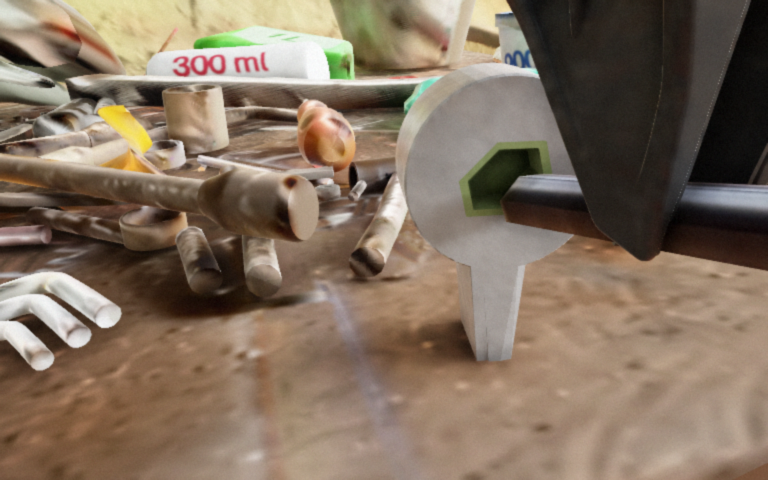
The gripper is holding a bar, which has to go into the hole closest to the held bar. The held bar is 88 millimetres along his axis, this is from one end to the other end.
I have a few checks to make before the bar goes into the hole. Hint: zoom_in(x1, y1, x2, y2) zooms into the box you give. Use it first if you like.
zoom_in(440, 100, 600, 260)
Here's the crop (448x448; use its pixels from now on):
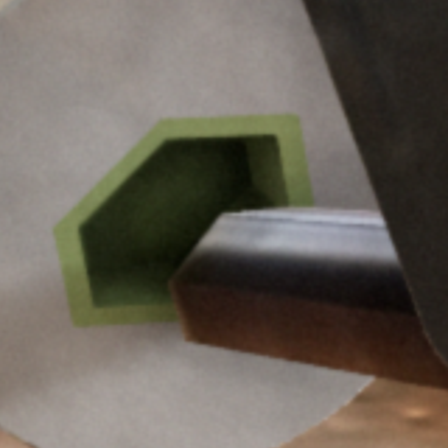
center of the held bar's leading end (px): [231, 272]
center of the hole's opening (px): [185, 222]
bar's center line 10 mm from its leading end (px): [308, 280]
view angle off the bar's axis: 35°
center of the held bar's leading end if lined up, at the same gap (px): [193, 231]
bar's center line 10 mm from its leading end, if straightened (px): [271, 315]
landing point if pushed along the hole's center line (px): [222, 262]
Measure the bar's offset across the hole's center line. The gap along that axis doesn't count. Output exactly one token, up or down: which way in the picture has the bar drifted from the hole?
down
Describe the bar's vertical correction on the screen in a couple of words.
Move it up
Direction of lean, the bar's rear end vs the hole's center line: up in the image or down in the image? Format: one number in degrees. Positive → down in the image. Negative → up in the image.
-14
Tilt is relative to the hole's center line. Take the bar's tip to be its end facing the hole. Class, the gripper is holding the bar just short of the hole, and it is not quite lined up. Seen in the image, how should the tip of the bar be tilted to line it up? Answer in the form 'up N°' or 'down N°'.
up 14°
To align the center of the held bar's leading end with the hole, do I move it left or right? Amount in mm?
3.5 mm left
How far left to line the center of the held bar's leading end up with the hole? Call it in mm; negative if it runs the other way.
3.5
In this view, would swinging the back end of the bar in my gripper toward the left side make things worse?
No
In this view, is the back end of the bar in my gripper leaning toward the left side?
No
